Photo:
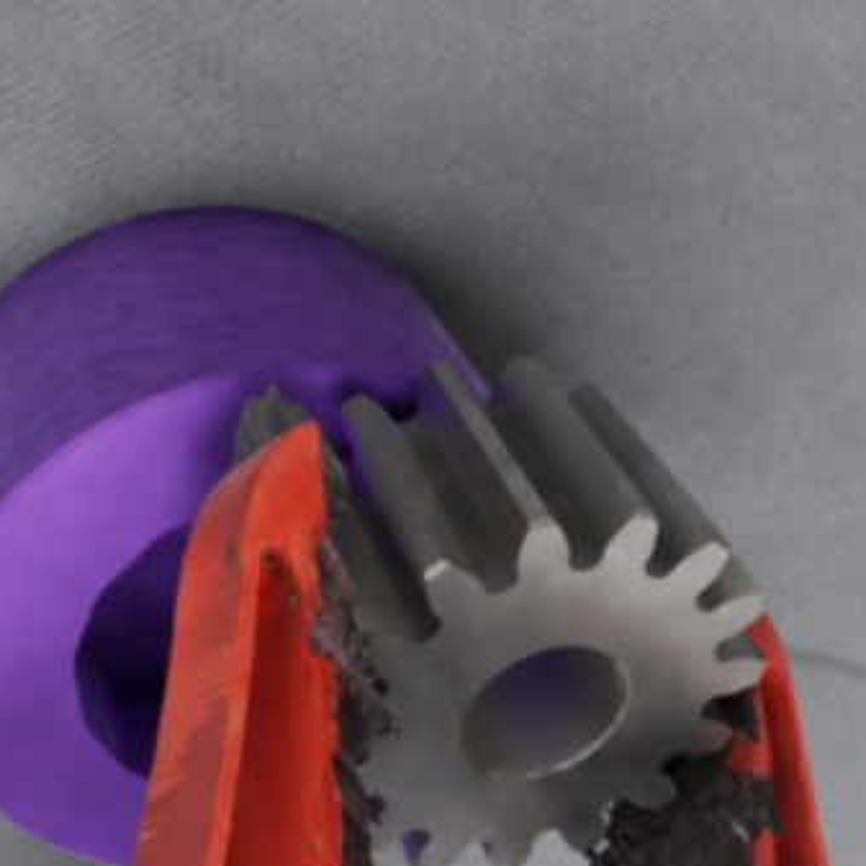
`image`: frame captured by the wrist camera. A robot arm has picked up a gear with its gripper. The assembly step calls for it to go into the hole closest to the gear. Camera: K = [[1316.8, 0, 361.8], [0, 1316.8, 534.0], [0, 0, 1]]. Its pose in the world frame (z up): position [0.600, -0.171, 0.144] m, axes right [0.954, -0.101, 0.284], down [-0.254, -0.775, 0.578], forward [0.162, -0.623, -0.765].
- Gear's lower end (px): (450, 539)
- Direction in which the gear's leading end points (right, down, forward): [-0.27, -0.59, 0.76]
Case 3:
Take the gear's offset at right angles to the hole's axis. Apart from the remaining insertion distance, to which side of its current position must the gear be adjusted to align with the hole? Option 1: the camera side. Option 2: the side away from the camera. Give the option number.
2
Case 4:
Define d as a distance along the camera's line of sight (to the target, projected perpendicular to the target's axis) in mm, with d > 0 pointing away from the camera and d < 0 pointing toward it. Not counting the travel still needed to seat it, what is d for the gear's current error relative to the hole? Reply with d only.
-10.4
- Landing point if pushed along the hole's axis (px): (429, 504)
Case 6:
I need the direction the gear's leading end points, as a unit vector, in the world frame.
[0.02, 0.01, -1.00]
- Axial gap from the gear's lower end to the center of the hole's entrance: 6.4 mm
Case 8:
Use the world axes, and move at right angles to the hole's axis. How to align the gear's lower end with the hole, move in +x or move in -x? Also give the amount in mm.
-x, 19.1 mm
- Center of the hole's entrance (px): (273, 655)
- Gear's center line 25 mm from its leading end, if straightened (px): (547, 708)
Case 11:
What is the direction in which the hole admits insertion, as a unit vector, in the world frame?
[0.00, 0.00, -1.00]
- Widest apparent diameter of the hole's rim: 398 px
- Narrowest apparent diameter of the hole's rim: 286 px
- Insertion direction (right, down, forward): [-0.28, -0.58, 0.76]
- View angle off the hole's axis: 43 degrees
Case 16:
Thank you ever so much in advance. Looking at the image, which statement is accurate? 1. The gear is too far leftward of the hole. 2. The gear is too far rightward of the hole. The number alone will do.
2
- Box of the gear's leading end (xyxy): [245, 355, 643, 694]
